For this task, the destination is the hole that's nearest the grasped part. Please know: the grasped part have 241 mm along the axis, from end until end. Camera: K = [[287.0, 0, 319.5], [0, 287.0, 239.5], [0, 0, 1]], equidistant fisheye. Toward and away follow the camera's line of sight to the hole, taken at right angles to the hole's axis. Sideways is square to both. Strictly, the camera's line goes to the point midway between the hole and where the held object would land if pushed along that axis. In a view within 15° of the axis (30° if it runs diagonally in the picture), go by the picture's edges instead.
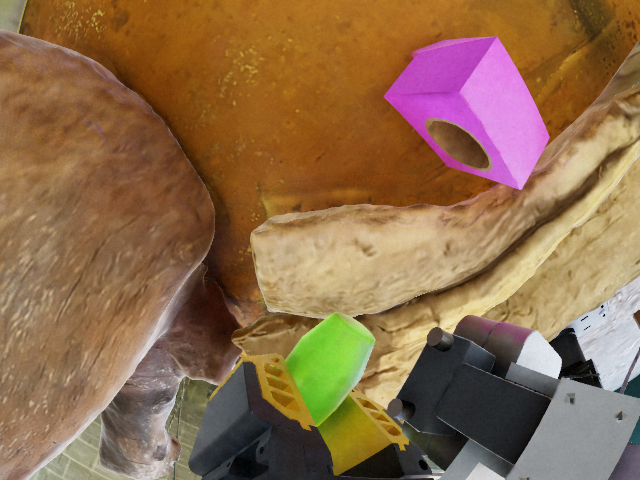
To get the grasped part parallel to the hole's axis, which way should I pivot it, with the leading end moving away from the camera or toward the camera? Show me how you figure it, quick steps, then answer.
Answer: If it were straight, the grasped part would be seen about 108° from end-on
It's seen about 101° from end-on
Its back end leans 108 - 101 = 7° toward the camera, so its leading end points away from the camera
So: toward
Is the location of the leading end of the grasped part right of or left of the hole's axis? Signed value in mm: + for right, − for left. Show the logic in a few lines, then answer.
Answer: Leading end at [356, 324], hole at [458, 145]
Gap along the axis ≈ 104.2 mm
Pushed straight in, it lands at [486, 149]
Its miss has a component of 26.1 px right
Scale that way ≈ 1.98 px/mm
Offset = 26.1 / 1.98 = 13.2 mm
So: 13.2
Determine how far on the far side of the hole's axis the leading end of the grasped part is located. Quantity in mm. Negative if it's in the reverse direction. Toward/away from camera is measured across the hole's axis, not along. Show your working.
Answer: Leading end at [356, 324], hole at [458, 145]
Gap along the axis ≈ 104.2 mm
Pushed straight in, it lands at [486, 149]
Its miss has a component of 13.5 px toward the camera
Scale that way ≈ 0.77 px/mm
Offset = 13.5 / 0.77 = 17.5 mm
So: -17.5
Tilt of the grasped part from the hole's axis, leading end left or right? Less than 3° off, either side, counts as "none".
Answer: left
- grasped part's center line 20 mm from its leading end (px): [332, 356]
